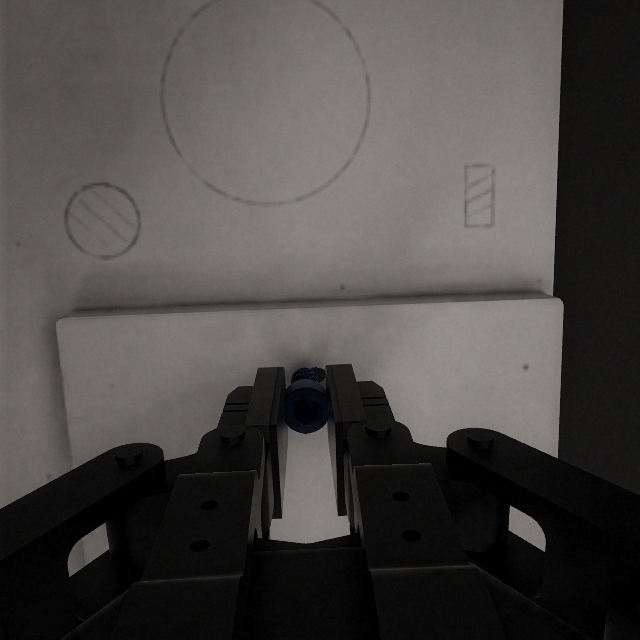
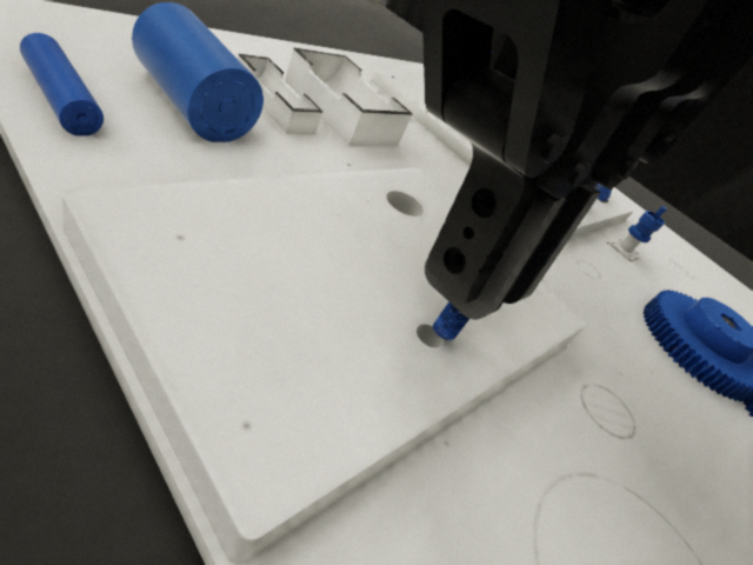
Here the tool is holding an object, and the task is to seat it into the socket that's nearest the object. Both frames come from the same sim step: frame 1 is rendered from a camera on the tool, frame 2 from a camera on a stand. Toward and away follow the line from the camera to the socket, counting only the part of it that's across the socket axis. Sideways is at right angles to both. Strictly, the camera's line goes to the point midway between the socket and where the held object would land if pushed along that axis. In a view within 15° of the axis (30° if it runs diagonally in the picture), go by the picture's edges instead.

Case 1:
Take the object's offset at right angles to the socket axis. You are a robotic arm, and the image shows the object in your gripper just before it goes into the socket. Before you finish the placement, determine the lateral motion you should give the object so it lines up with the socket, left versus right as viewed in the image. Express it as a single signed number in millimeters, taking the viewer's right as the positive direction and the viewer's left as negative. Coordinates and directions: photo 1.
+3.3 mm
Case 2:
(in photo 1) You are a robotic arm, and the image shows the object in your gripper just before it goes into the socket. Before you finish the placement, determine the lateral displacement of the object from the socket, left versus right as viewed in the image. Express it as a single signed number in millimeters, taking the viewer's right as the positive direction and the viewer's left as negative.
-3.3 mm
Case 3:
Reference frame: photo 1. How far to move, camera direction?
1.6 mm away from the camera.
